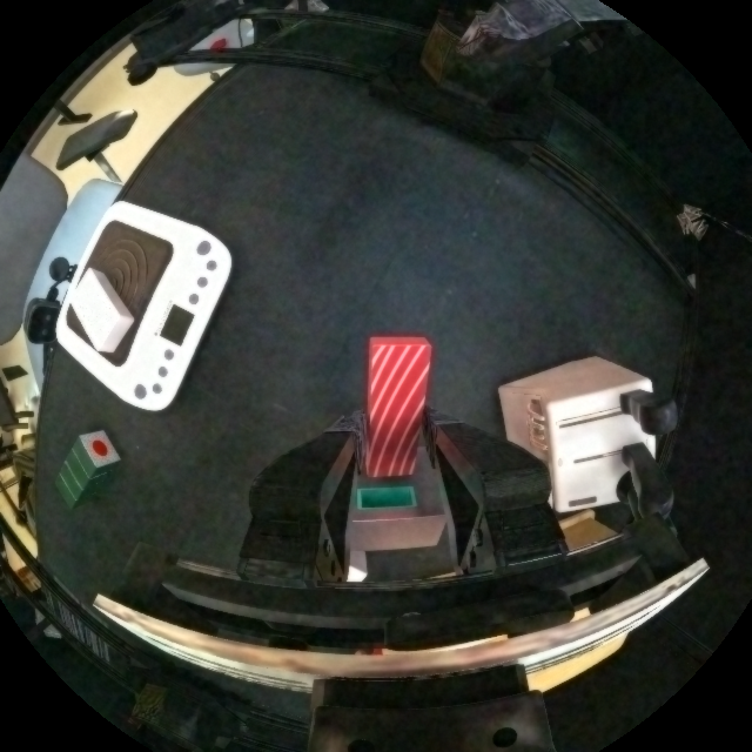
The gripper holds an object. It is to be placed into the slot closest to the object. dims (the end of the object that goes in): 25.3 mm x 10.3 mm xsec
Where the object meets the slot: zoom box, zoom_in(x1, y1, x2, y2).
zoom_in(280, 290, 530, 540)
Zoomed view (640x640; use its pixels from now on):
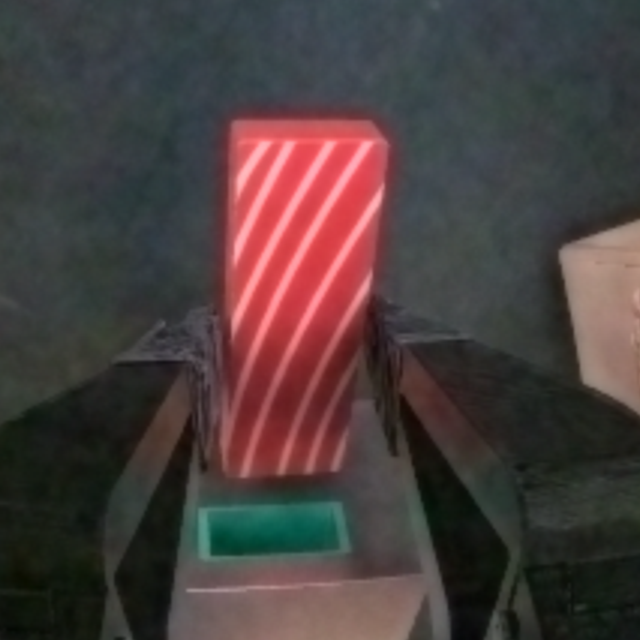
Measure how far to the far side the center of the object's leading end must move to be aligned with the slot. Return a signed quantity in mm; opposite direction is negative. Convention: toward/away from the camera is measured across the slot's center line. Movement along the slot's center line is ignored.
-13
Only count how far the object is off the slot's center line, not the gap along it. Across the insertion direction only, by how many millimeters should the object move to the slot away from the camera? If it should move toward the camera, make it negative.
-13 mm
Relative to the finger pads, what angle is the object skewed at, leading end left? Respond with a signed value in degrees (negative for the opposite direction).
5.2
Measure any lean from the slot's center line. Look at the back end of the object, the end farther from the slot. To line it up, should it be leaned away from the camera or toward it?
Toward it
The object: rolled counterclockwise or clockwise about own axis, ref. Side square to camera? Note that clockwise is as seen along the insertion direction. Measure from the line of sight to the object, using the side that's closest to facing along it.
Counterclockwise
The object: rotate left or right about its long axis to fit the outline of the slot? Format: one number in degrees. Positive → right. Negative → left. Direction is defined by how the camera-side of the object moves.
-2.4
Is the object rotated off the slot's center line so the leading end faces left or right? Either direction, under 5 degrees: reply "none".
none
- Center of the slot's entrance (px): (273, 530)
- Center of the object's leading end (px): (280, 459)
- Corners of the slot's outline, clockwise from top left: (207, 510), (332, 505), (340, 549), (210, 556)
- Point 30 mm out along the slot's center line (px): (281, 436)
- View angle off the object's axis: 45.1 degrees
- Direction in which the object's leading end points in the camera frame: [-0.04, 0.89, 0.46]
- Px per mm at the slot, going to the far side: 3.7
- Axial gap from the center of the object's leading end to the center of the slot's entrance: 9 mm
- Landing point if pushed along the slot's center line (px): (278, 484)
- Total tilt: 3.6 degrees
